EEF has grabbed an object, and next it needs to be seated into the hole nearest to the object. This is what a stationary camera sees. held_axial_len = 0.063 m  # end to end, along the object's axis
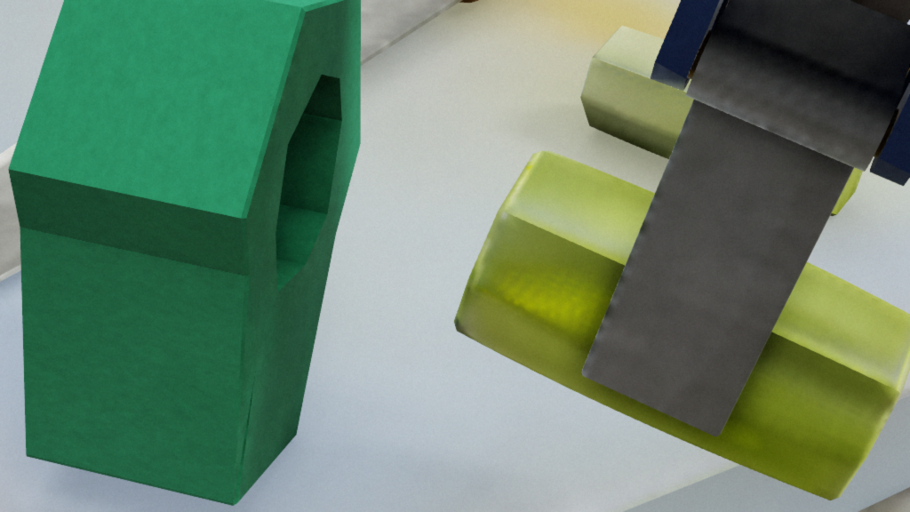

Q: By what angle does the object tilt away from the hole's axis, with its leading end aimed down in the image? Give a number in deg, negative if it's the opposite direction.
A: -14
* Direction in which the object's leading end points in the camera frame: [-0.89, -0.43, 0.13]
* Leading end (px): (500, 230)
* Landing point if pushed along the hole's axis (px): (309, 191)
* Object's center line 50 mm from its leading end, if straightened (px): (822, 297)
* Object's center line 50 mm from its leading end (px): (795, 373)
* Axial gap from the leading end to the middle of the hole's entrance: 31.1 mm
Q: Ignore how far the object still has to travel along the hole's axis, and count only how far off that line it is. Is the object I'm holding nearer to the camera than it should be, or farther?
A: It's farther than it should be.
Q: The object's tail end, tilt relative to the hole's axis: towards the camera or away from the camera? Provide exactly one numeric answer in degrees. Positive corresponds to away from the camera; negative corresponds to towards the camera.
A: 0
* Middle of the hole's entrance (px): (310, 176)
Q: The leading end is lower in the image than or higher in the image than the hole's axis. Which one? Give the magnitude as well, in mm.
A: Lower, 2.3 mm
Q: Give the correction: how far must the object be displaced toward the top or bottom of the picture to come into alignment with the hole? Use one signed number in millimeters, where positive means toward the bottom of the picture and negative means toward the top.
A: -2.3 mm
